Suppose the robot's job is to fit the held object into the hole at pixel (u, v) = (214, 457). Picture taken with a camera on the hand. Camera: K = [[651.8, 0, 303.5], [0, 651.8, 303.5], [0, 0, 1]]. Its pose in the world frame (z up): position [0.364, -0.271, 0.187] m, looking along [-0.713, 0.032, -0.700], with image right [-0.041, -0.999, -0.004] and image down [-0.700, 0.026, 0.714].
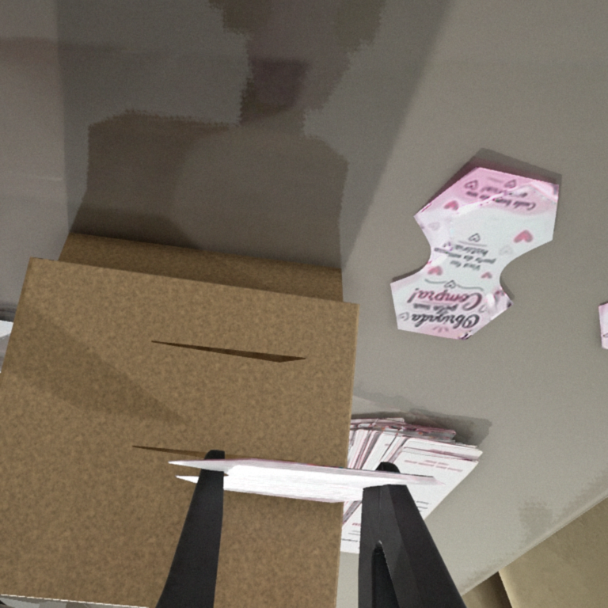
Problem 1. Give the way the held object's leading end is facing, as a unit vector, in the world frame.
[-0.89, 0.19, -0.42]
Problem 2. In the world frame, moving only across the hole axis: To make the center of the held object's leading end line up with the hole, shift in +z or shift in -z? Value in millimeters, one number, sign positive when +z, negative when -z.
-8.6
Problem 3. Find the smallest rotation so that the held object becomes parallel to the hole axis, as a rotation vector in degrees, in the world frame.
[-1, -1, 1]
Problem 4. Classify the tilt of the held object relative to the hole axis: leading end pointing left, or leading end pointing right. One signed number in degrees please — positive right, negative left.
-1
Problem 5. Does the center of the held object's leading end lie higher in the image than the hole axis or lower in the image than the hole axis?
lower
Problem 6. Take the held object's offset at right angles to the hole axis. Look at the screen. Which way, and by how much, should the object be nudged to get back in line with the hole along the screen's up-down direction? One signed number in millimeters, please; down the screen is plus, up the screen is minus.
-10.8 mm
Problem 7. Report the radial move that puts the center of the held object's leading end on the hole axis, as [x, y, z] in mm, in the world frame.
[7.6, 15.9, -8.6]
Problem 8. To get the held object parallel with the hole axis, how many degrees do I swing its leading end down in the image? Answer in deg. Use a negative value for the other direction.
-1
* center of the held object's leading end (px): [275, 495]
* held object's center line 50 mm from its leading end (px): [305, 482]
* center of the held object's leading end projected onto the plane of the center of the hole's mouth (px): [270, 496]
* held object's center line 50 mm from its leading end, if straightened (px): [301, 489]
